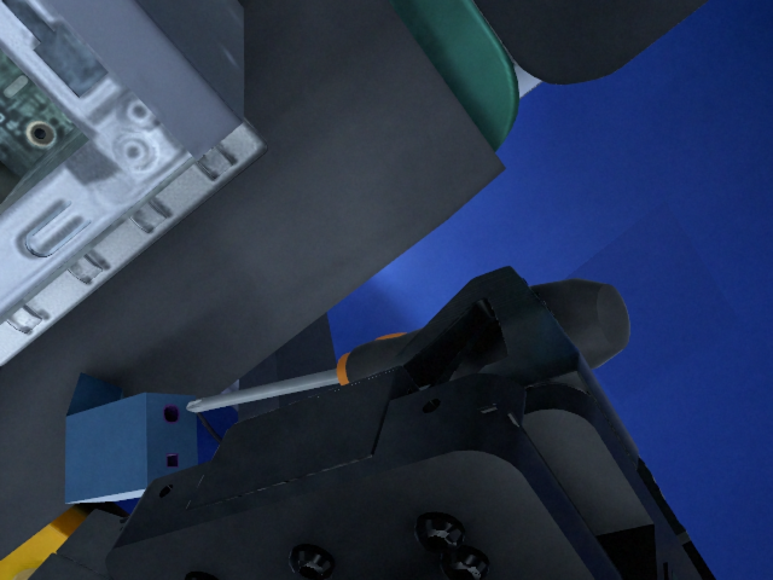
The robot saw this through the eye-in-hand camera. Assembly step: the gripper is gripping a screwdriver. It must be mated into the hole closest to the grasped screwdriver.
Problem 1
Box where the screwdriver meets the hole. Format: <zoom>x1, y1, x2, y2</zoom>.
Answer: <zoom>130, 350, 260, 480</zoom>
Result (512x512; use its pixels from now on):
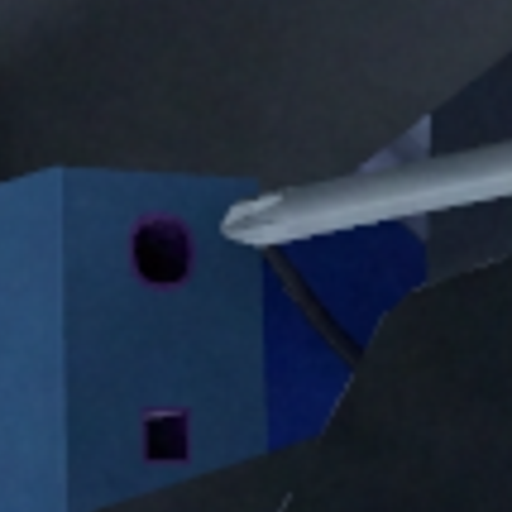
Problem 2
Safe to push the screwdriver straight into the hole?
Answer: Yes. It's lined up and straight, so push it straight in.
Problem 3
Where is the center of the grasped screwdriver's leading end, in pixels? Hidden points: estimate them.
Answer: [227, 227]
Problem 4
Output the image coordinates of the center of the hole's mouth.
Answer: [162, 251]
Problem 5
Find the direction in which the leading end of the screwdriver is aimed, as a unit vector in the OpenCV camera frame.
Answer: [-0.74, 0.22, 0.64]
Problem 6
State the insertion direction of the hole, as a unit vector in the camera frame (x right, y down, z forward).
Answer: [-0.75, 0.25, 0.62]
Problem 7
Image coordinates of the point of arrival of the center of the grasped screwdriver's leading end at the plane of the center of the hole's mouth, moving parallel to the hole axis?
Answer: [155, 246]
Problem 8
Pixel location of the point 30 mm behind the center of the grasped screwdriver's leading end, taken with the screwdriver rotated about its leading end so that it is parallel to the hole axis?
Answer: [445, 168]
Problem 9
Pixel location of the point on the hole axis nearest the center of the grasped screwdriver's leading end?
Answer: [233, 232]
